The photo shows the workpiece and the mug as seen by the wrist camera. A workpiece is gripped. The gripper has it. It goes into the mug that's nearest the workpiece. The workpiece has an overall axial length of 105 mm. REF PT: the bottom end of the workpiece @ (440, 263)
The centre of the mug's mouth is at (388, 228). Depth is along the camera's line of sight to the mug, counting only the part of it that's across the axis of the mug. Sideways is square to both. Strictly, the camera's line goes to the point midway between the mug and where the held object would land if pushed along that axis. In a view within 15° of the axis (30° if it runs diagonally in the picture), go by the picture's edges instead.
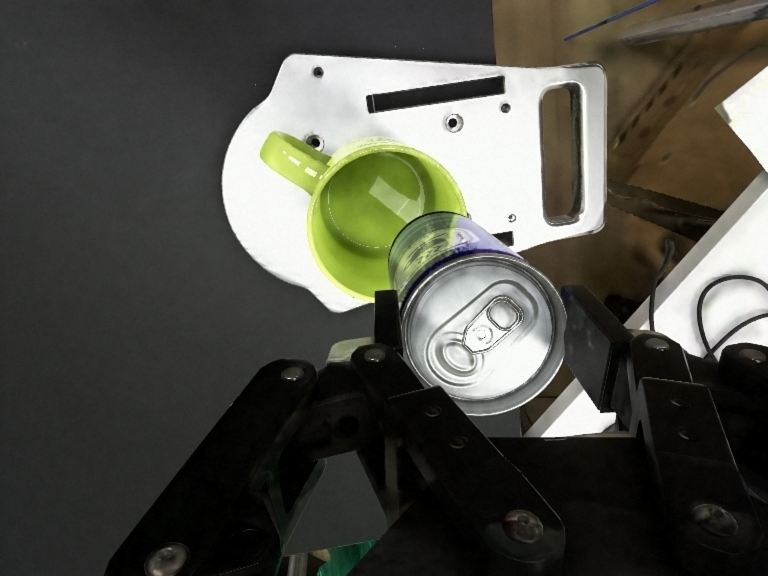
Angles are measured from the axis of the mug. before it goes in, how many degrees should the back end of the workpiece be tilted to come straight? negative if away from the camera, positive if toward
-5°

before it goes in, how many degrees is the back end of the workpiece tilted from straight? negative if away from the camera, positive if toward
+5°

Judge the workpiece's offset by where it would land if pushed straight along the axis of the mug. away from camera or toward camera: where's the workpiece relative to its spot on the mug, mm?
away from camera, 21.4 mm

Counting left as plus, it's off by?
-15.3 mm

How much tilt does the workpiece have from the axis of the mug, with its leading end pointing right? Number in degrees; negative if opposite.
1

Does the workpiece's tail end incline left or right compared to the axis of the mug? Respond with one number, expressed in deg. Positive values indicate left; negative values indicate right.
1

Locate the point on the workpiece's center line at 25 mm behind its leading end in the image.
(447, 276)

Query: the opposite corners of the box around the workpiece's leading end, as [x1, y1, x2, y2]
[387, 210, 493, 314]

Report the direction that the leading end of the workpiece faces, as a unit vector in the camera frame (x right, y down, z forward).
[-0.02, -0.26, 0.97]

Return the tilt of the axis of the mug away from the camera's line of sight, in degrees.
14

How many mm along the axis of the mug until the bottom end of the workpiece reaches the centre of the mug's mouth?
Hard to tell when looking along the axis: roughly 6 to 35 mm. A side view would help.

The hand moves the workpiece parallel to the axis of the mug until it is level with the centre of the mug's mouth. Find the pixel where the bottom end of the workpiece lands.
(431, 249)

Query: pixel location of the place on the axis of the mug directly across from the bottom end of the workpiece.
(393, 241)
